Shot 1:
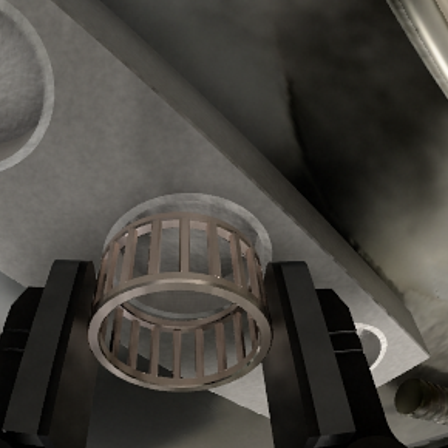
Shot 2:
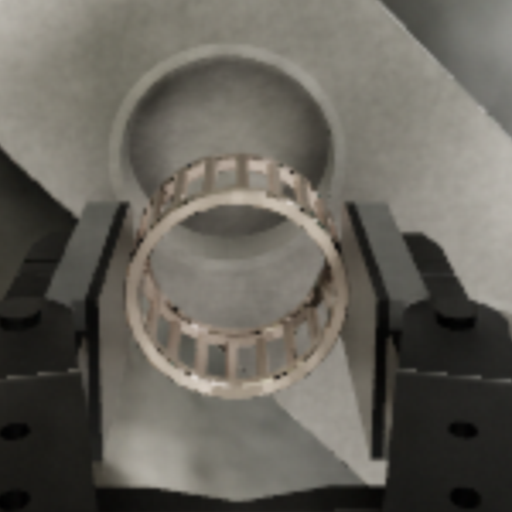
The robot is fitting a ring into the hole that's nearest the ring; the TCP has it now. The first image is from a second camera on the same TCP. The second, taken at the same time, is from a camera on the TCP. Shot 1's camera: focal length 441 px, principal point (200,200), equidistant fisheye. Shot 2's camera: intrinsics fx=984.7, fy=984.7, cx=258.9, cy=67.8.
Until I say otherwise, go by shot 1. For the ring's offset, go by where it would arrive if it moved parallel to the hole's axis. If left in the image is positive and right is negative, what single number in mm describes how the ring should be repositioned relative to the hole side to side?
-2 mm

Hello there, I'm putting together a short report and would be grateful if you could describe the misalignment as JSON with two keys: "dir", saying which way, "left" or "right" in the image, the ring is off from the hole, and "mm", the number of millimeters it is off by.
{"dir": "left", "mm": 2}

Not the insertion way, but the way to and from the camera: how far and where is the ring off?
11 mm too close to the camera

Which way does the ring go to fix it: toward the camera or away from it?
Away from the camera, 11 mm.

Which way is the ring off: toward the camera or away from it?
Toward the camera, 11 mm.
